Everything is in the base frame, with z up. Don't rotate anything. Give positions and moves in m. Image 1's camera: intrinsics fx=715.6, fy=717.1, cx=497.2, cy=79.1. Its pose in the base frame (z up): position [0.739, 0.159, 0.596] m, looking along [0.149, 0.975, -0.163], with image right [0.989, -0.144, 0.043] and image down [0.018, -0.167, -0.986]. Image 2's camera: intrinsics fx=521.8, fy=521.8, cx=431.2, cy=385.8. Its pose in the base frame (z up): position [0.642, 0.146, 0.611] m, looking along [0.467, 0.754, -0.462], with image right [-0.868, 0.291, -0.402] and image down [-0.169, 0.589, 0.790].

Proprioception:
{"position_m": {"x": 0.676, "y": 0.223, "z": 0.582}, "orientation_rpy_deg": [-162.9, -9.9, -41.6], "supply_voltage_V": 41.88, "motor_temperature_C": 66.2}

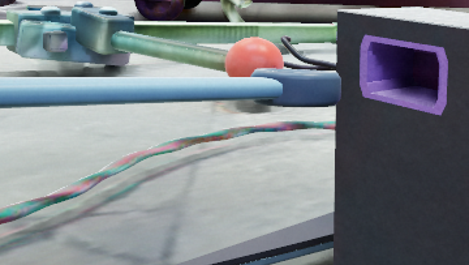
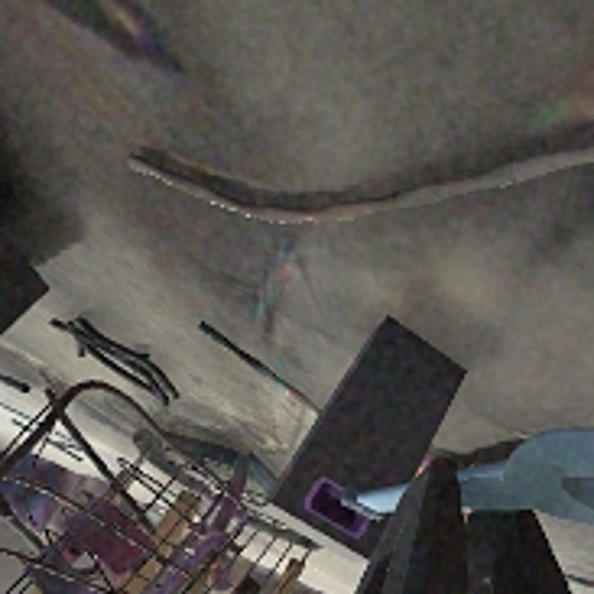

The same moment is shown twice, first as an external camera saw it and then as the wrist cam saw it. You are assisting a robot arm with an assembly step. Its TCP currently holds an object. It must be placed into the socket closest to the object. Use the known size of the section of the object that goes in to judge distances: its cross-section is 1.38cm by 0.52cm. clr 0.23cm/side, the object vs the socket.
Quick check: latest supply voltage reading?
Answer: 41.88 V
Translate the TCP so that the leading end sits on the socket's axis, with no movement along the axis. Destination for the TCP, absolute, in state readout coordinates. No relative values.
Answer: {"x": 0.677, "y": 0.222, "z": 0.583}
